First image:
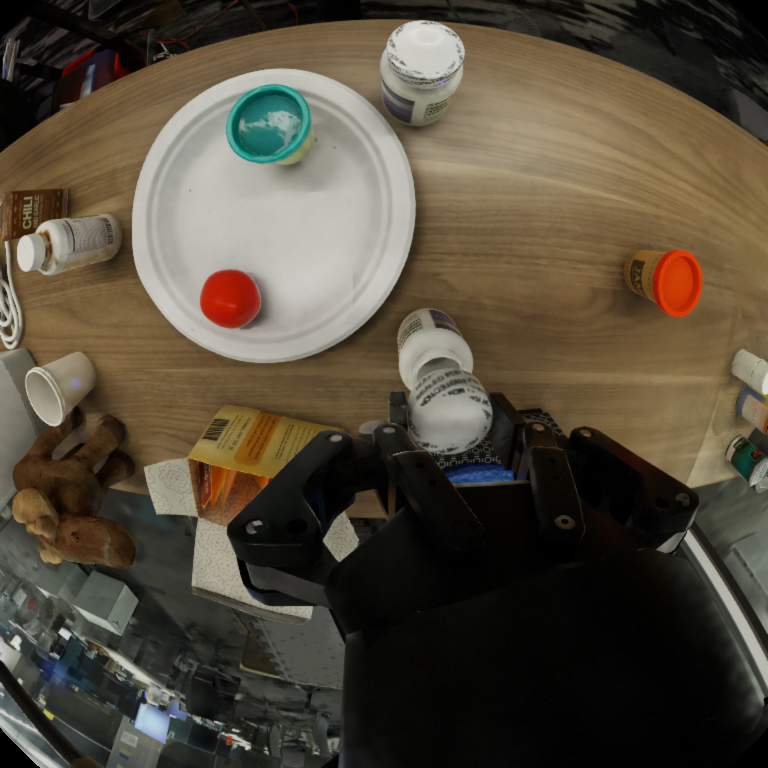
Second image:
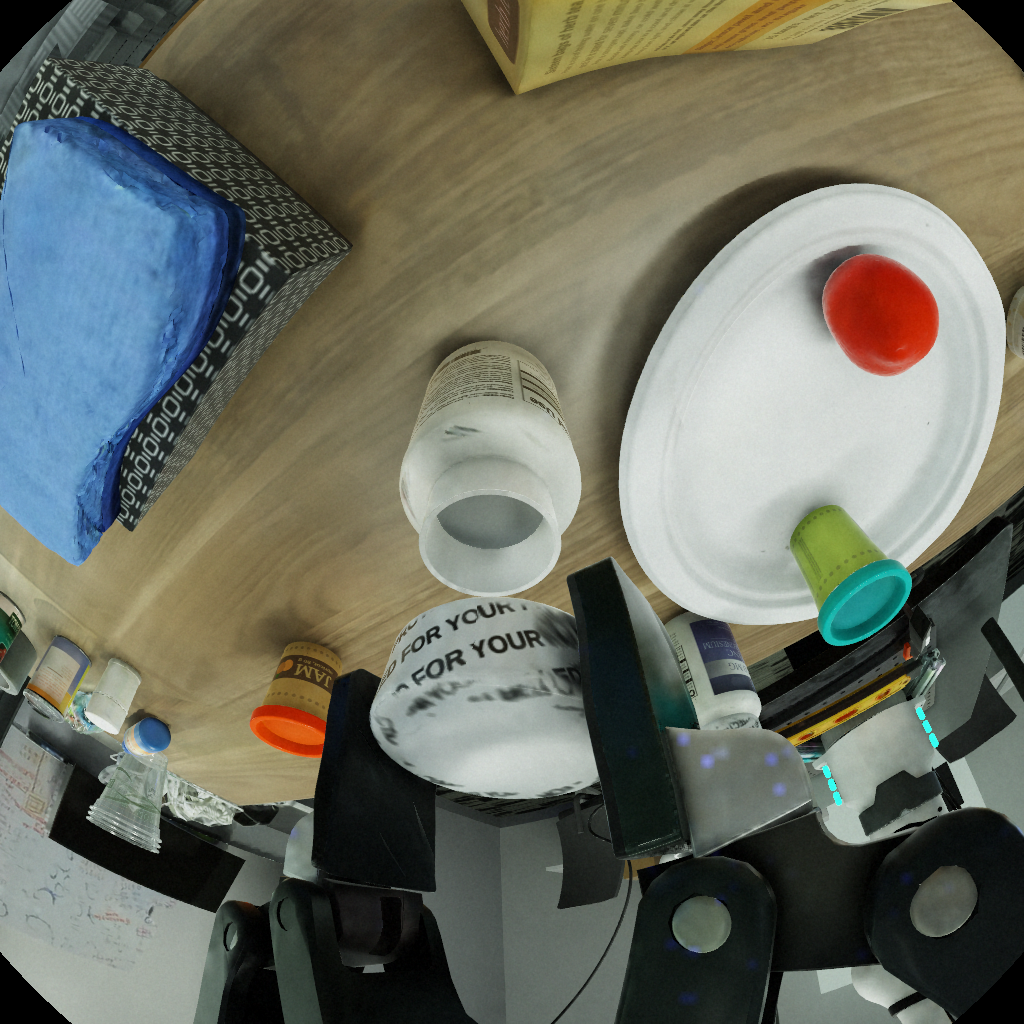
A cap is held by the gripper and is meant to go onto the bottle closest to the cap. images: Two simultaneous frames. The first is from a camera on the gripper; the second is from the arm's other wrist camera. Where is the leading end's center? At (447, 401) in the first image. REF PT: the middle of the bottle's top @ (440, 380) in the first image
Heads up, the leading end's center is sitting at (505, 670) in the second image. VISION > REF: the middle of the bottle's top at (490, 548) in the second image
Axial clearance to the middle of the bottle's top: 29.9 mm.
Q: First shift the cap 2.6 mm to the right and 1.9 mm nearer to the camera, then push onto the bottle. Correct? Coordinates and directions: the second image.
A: No. That move goes the wrong way. Tilt the cap's back end 5° to the right and 5° further from the camera, pivoting on its leading end. Move the cap 2.6 mm to the left and 1.9 mm nearer to the camera. Then guide it straight on.
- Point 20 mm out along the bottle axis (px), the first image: (445, 397)
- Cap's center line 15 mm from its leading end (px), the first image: (452, 420)
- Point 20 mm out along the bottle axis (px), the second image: (490, 620)
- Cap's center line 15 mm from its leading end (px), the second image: (498, 745)
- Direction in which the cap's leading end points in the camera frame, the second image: [0.06, -0.52, 0.85]
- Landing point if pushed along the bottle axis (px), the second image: (502, 554)
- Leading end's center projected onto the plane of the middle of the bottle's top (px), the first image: (439, 375)
